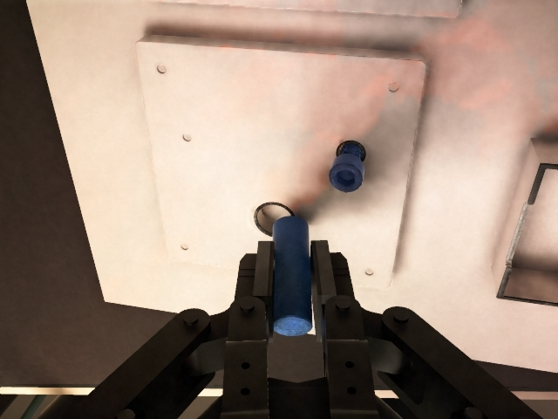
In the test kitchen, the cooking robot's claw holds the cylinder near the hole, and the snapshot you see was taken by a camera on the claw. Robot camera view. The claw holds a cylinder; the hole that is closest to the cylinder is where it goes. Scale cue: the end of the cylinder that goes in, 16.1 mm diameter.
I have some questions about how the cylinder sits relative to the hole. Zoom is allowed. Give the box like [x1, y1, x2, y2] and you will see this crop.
[190, 170, 390, 370]
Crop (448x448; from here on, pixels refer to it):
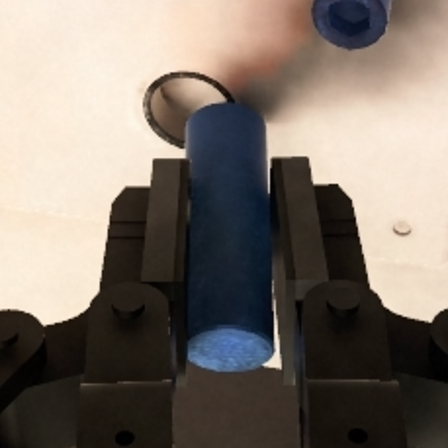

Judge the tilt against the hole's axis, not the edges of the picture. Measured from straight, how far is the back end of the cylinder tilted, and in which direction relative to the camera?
10.2°, away from the camera

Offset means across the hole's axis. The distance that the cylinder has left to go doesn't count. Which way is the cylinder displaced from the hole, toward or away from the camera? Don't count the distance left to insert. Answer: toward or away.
toward

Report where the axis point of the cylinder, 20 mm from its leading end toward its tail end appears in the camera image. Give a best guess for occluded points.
(226, 210)

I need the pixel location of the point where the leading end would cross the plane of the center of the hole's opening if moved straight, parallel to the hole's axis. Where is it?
(231, 110)

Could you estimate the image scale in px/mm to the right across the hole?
4.9

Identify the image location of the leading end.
(226, 127)

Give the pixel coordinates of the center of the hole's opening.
(190, 111)

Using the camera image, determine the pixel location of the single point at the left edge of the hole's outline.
(151, 98)

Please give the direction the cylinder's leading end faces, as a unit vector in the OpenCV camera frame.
[0.01, -0.74, 0.67]

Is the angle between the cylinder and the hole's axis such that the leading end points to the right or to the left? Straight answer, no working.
left

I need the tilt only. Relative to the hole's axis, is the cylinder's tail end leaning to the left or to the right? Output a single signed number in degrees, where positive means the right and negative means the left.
+13.8
